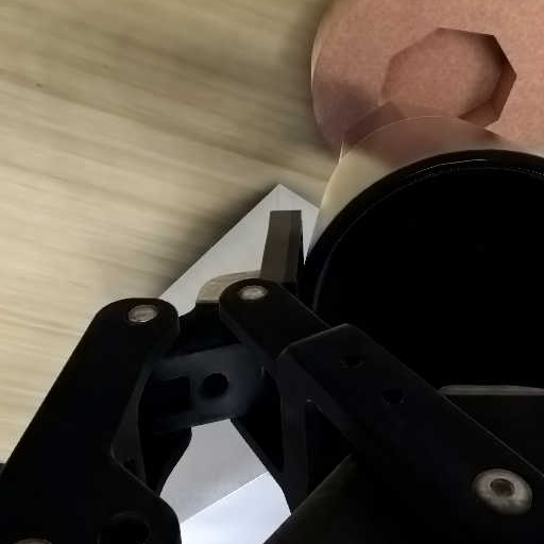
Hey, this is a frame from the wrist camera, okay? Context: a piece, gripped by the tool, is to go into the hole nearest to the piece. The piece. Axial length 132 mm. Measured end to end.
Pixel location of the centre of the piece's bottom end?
[401, 166]
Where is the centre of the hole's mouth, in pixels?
[446, 89]
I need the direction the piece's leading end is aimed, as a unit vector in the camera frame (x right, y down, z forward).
[0.03, -0.33, 0.94]
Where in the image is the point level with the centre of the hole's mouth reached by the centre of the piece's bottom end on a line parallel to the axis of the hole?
[390, 104]
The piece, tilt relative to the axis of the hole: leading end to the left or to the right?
left
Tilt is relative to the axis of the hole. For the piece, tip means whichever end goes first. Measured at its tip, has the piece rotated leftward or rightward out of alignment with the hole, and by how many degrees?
Leftward, 6°
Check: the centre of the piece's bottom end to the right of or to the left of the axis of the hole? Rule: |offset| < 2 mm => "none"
left
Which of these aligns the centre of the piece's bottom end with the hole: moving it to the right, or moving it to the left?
right
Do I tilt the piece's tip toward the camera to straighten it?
Yes.
